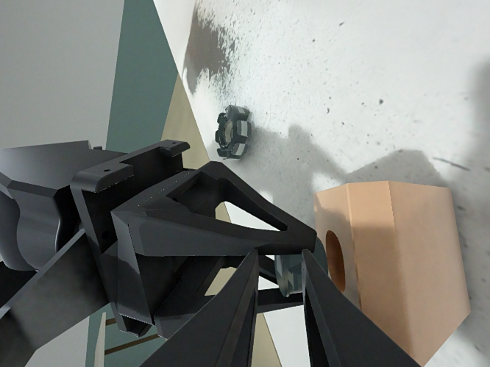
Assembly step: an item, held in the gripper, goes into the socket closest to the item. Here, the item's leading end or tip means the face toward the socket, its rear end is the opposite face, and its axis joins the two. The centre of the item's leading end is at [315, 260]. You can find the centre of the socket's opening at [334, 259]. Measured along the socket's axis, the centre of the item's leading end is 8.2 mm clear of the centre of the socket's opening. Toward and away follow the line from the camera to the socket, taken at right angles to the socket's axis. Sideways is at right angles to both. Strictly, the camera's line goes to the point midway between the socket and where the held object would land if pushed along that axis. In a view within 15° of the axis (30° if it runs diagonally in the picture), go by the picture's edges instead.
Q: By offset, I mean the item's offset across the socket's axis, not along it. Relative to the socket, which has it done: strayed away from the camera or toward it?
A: away

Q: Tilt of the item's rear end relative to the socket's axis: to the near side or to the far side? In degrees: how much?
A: 10° to the near side

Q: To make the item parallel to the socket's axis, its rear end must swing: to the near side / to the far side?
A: far side

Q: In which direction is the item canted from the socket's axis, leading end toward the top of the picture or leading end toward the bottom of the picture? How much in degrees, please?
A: 1° up

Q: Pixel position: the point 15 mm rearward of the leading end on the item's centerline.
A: [289, 263]

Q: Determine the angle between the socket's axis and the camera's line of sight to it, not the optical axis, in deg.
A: 76

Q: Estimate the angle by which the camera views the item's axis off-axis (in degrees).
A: 71

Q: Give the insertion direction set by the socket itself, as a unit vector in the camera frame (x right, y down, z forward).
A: [1.00, -0.06, 0.04]

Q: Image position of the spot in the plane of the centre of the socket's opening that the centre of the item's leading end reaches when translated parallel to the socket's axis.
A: [330, 259]

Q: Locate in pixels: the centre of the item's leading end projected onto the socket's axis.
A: [318, 260]

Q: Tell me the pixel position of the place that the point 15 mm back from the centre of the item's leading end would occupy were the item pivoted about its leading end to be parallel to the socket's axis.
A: [288, 262]
